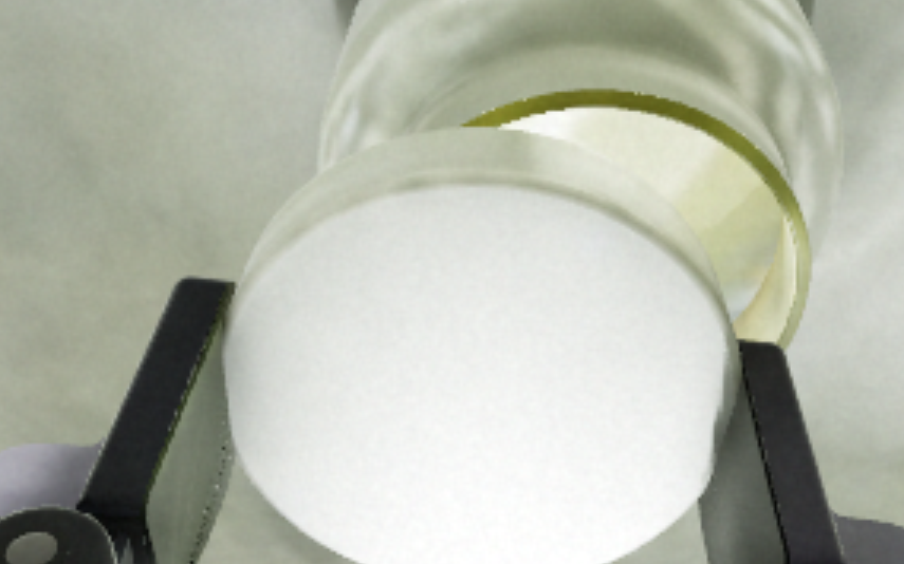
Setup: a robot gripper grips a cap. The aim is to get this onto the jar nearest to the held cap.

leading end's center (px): (483, 355)
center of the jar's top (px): (586, 303)
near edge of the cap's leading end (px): (472, 124)
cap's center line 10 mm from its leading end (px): (481, 403)
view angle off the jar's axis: 37°
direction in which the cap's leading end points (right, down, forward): [-0.01, -0.61, 0.79]
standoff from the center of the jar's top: 0.6 cm
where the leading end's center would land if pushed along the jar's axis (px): (484, 329)
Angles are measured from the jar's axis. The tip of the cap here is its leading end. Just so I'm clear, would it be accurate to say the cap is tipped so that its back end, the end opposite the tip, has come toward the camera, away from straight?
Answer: Yes
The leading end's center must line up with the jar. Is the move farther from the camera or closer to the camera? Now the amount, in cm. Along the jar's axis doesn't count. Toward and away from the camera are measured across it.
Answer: closer, 0.4 cm
